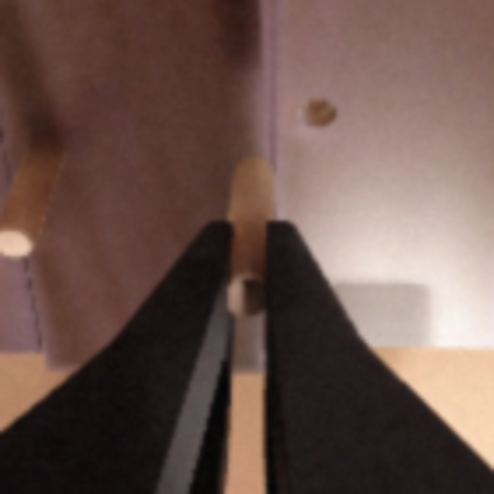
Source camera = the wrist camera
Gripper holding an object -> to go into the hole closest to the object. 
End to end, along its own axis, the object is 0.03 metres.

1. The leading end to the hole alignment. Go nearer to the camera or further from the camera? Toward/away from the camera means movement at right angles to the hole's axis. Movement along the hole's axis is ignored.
Nearer
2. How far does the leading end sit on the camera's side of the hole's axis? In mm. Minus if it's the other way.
-3
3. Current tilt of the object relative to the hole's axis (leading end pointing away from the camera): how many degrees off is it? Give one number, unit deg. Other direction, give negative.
14.7
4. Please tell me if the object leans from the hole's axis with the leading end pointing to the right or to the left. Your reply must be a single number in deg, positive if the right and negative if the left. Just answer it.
-1.1
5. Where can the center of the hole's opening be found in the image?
[317, 113]
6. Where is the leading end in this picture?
[254, 172]
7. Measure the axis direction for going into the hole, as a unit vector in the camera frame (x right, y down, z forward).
[0.00, -0.52, 0.86]
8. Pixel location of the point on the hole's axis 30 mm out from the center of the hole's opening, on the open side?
[319, 268]
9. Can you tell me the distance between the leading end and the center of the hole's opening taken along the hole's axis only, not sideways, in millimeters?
10
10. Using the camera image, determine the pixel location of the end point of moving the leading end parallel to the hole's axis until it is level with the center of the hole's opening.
[257, 129]
